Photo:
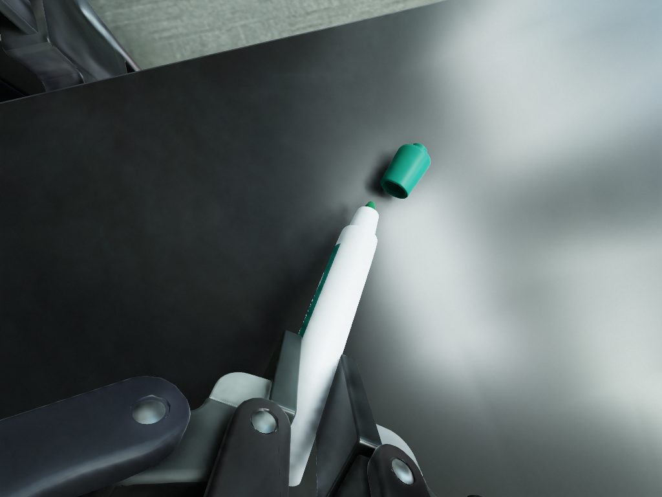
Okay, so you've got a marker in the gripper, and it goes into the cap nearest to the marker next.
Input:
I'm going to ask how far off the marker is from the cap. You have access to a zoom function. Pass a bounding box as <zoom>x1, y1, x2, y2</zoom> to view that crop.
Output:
<zoom>290, 130, 450, 290</zoom>
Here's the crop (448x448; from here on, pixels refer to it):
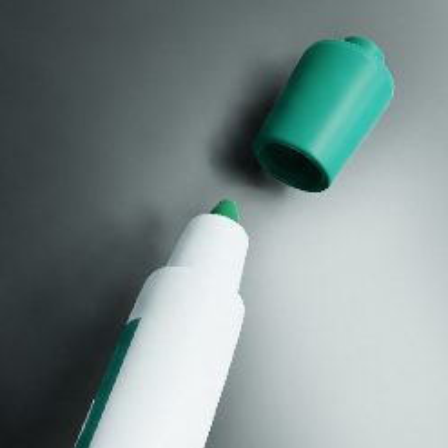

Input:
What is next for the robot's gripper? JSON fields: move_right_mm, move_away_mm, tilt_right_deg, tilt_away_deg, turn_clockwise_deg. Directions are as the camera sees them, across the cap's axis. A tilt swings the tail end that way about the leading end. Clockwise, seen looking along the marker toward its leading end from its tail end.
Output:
{"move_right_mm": 5.4, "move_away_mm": 6.1, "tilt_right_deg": -12, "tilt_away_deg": 19, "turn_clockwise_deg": 0}
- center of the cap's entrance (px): (289, 166)
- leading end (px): (228, 204)
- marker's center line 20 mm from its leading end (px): (196, 292)
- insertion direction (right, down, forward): [0.56, -0.81, 0.14]
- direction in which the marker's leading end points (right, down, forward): [0.34, -0.82, 0.46]
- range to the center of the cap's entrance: 14.6 cm
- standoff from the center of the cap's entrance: 15.5 mm
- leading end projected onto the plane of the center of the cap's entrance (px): (274, 137)
